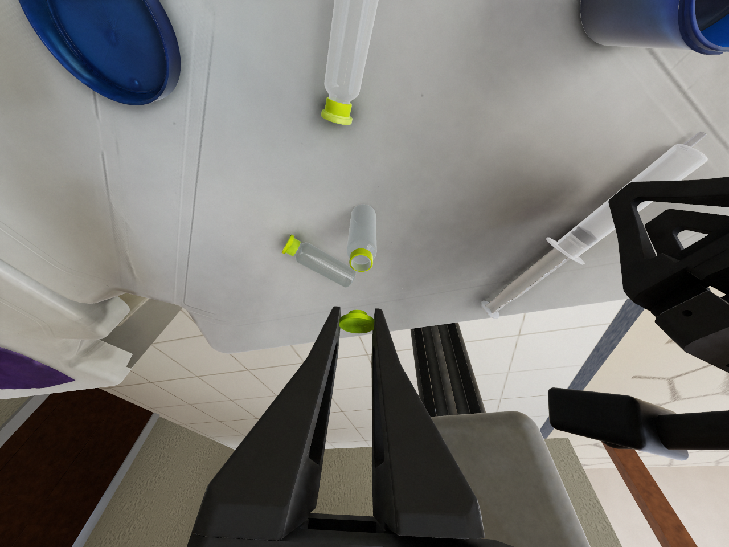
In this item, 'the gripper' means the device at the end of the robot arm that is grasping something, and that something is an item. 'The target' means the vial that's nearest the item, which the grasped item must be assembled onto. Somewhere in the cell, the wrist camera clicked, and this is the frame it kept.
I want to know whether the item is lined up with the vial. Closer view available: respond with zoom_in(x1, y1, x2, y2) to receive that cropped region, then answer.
zoom_in(290, 220, 400, 330)
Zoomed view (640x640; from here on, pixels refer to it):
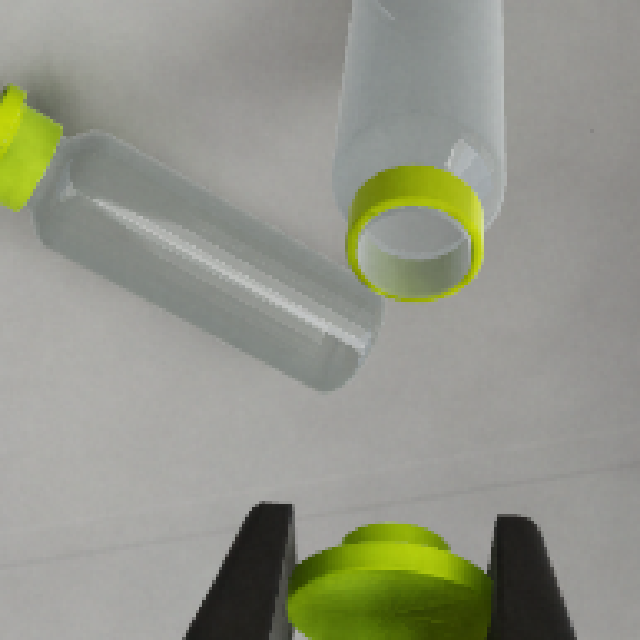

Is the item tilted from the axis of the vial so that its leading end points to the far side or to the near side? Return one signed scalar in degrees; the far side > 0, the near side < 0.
-11.1

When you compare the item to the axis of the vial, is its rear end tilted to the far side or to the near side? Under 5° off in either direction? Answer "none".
far side

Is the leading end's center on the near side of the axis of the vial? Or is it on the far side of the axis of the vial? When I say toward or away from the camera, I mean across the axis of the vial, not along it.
far side
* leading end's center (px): [395, 548]
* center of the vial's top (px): [414, 253]
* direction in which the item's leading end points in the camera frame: [0.04, -0.80, 0.60]
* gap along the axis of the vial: 36 mm
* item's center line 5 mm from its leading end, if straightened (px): [392, 595]
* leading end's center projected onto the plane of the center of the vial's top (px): [413, 273]
